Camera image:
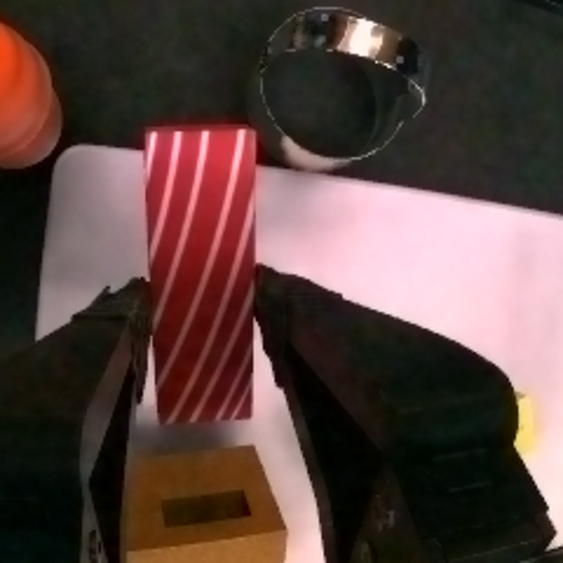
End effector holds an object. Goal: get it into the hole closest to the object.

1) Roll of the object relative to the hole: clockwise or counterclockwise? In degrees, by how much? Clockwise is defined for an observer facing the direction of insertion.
clockwise, 3°

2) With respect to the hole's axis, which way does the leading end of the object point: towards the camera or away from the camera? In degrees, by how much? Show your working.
Leading end at (203, 412)
50 mm back along its center line: (200, 236)
If it were straight, that would be at (200, 239)
The difference has a component of 3.0 px away from the camera
At about 1.48 px/mm, that's 3.0 / 1.48 = 2.0 mm
Its back end leans asin(2.0 / 50) = 2° that way, so its leading end points towards the camera
Final answer: towards, 2°

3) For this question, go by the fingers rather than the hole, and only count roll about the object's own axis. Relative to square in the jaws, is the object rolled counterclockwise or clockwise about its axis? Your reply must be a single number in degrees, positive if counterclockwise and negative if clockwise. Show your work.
Across its leading end, its midline runs from (157, 416) to (248, 408)
Square in the fingers, that would run from (157, 414) to (249, 409)
So it's rolled about 3° counterclockwise
Final answer: +3

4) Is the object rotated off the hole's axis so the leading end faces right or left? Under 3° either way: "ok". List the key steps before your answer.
Leading end at (203, 412)
50 mm back along its center line: (200, 236)
If it were straight, that would be at (200, 239)
The difference has a component of 0.3 px right
At about 4.26 px/mm, that's 0.3 / 4.26 = 0.1 mm
Its back end leans asin(0.1 / 50) = 0° that way
Final answer: ok

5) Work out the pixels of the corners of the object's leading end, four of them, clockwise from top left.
(156, 405), (245, 398), (252, 419), (158, 427)

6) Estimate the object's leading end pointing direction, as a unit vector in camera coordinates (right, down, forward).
[0.00, 0.94, 0.35]

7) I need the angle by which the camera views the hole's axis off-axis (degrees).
44°

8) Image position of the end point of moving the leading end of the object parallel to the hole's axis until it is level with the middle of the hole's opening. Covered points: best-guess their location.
(206, 507)
